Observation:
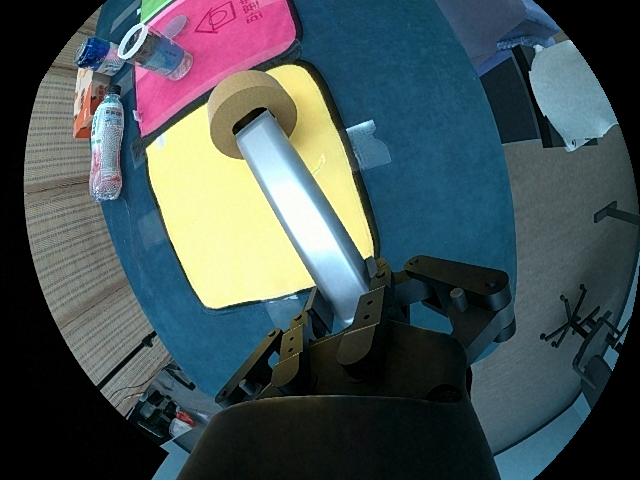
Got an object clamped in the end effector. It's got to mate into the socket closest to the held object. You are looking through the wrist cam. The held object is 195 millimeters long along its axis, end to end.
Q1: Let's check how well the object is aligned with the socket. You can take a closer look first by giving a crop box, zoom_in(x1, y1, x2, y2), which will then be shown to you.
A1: zoom_in(150, 40, 340, 230)
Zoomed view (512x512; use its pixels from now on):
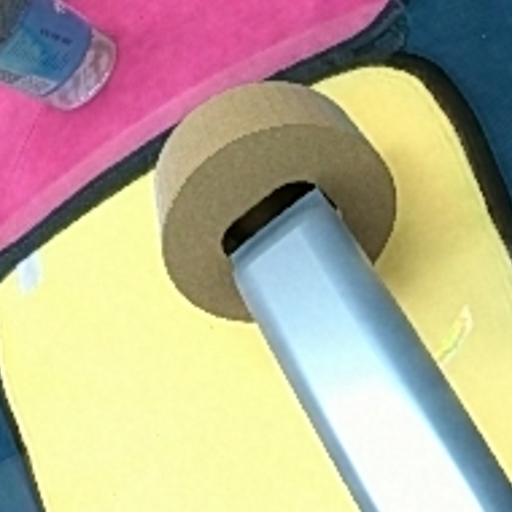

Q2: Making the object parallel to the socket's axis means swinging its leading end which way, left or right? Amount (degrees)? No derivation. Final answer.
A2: right, 6°

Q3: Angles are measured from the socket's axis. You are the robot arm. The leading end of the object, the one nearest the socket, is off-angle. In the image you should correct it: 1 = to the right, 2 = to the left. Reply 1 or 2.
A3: 1

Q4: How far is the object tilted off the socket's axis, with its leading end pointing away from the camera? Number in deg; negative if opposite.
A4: -17

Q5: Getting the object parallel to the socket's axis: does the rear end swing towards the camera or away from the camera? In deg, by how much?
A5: towards, 17°

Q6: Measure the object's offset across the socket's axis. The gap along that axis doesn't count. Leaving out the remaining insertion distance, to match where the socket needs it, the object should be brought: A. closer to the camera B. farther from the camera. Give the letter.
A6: B

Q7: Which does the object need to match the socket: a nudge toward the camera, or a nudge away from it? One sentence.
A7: It needs a nudge away from the camera.
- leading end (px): x=272, y=220
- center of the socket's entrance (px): x=282, y=231
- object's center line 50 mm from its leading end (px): x=340, y=334
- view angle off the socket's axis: 35°
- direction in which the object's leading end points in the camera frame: [-0.51, -0.86, 0.07]
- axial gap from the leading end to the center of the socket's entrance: 1.7 mm
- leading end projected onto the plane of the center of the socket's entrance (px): x=271, y=217
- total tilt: 18°
